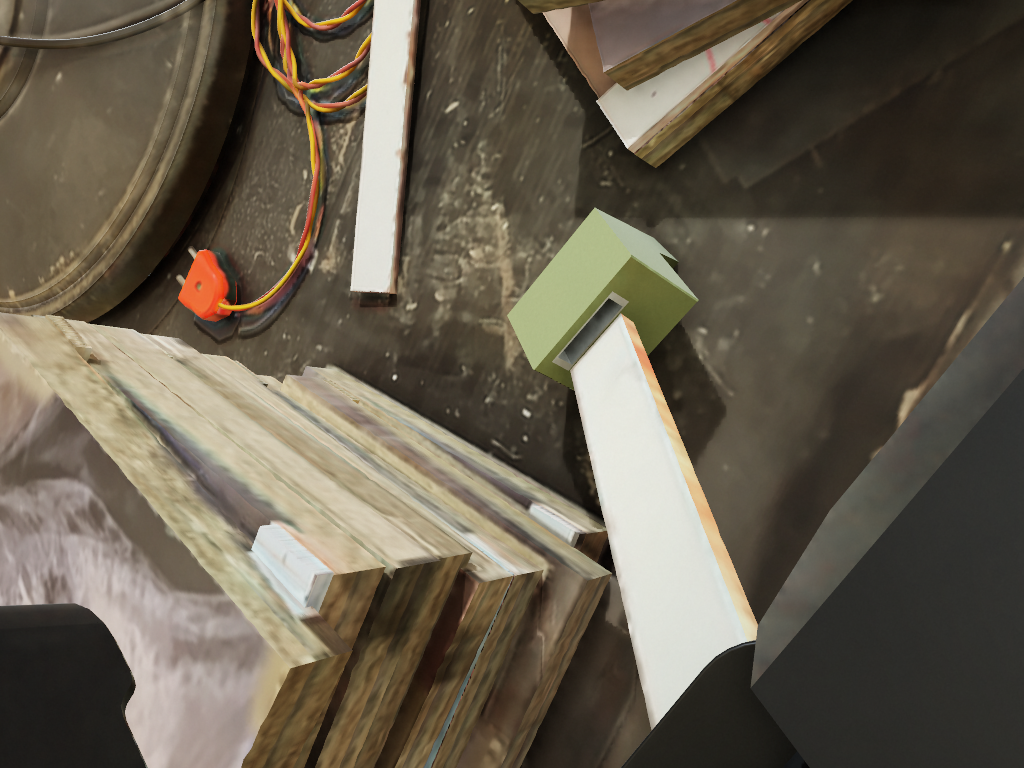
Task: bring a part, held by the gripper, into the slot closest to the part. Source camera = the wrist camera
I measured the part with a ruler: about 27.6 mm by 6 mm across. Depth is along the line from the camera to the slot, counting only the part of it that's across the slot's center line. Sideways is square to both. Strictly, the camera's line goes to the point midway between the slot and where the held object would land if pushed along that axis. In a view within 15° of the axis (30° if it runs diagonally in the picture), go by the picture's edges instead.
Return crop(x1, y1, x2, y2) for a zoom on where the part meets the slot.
crop(490, 100, 860, 470)
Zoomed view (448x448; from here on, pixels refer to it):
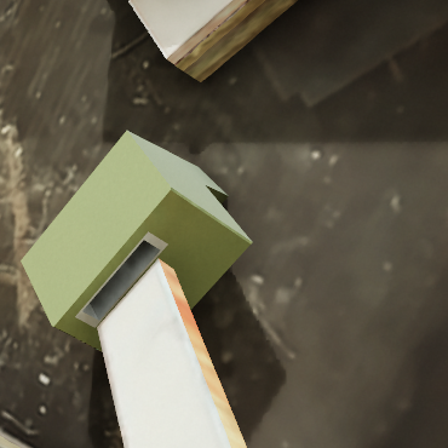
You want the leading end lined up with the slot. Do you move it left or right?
Left
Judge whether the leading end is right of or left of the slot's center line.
Right
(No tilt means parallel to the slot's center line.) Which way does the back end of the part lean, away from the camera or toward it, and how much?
Toward the camera, 14 degrees.
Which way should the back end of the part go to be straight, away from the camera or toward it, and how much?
Away from the camera, 14 degrees.
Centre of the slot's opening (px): (121, 281)
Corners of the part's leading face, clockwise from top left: (158, 258), (173, 269), (112, 337), (96, 327)
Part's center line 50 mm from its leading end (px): (163, 388)
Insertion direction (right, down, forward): [-0.26, -0.59, 0.76]
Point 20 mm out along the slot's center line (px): (144, 319)
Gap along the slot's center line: 9.9 mm
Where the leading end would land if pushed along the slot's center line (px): (123, 280)
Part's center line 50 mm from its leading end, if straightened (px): (202, 408)
